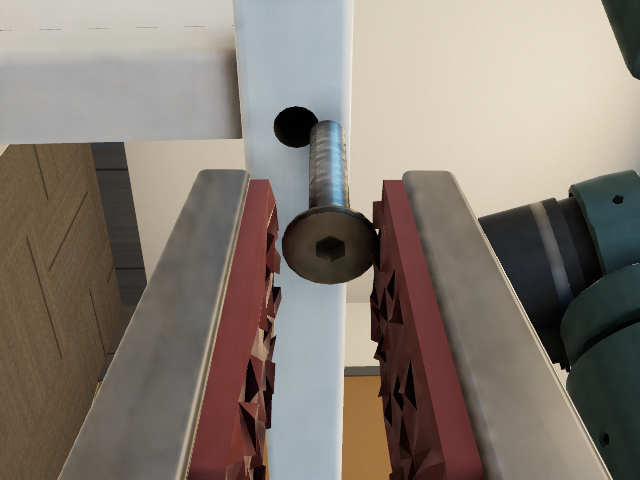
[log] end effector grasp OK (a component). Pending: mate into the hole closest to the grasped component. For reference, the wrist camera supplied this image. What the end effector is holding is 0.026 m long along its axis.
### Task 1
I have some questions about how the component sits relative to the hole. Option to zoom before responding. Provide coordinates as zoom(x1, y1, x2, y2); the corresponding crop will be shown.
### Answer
zoom(220, 40, 430, 250)
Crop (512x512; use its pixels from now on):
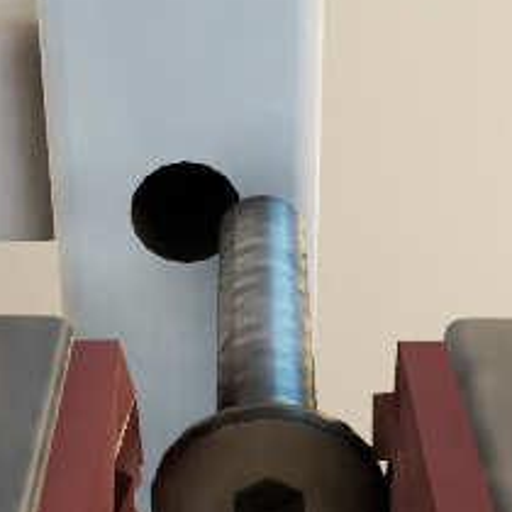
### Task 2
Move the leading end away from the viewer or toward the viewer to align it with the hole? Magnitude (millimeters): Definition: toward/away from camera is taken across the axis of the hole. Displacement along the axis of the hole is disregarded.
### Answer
0 mm
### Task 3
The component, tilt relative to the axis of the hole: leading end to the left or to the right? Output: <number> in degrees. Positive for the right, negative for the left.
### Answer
2
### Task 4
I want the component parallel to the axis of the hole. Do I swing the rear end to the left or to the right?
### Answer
right
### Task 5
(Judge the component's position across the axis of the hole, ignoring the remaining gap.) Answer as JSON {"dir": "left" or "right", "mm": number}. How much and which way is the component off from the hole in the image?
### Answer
{"dir": "right", "mm": 4}
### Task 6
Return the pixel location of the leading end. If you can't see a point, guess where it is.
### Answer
[261, 228]
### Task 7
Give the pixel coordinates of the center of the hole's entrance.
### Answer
[185, 213]
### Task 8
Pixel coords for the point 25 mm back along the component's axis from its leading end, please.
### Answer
[268, 499]
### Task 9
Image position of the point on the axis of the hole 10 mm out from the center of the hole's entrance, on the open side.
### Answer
[186, 301]
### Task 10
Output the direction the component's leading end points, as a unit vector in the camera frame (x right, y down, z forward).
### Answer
[0.00, -0.60, 0.80]
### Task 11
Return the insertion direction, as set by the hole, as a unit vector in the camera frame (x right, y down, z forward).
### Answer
[-0.03, -0.60, 0.80]
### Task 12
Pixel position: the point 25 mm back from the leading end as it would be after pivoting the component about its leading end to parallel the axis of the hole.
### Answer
[284, 497]
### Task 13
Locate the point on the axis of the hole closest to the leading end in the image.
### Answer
[186, 234]
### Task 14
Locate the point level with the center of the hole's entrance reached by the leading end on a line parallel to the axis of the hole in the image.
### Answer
[259, 207]
